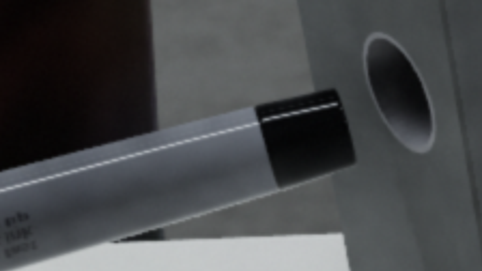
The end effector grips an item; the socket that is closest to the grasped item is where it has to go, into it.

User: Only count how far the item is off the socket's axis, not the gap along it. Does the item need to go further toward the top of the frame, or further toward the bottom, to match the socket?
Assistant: Further toward the top
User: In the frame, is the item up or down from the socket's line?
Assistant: It's down from the line in the frame.
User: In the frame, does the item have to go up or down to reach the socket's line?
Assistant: It has to go up in the frame.
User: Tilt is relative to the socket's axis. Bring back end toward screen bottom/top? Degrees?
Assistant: Toward screen bottom, 8°
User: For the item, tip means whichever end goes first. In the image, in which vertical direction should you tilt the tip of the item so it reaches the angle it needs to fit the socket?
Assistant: Up
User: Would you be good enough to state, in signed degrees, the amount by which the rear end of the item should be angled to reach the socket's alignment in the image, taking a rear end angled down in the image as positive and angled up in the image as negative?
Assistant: +8°
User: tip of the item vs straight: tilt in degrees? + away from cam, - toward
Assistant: -20°
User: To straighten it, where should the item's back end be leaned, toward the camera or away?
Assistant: It should be leaned toward the camera.
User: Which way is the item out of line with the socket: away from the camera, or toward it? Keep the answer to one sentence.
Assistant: It is out of line away from the camera.
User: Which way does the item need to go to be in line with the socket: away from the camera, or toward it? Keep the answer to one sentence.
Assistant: It needs to go toward the camera.
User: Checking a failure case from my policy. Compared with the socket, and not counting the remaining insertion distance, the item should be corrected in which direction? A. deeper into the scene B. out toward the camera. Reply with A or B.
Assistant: B
